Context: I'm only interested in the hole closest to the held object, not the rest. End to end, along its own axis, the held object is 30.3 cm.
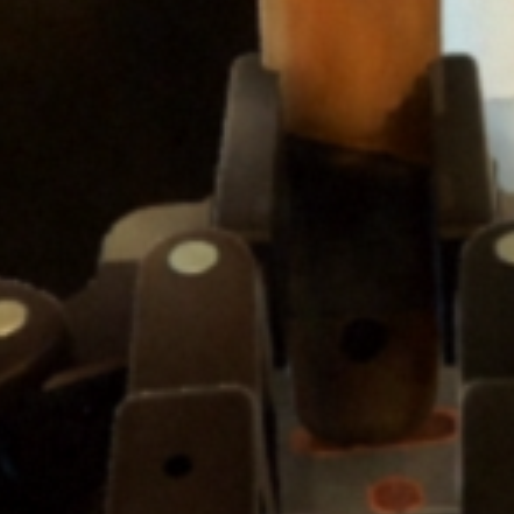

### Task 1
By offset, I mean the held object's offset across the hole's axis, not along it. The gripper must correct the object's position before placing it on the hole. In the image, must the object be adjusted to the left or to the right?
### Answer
To the right
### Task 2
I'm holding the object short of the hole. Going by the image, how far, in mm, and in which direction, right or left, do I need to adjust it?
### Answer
3 mm, right
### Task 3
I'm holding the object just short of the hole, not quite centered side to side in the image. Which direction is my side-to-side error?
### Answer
Leftward.
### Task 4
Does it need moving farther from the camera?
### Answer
Yes.
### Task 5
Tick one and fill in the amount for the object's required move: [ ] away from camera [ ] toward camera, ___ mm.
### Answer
Away from camera, 2 mm
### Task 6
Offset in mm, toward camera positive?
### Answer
2 mm
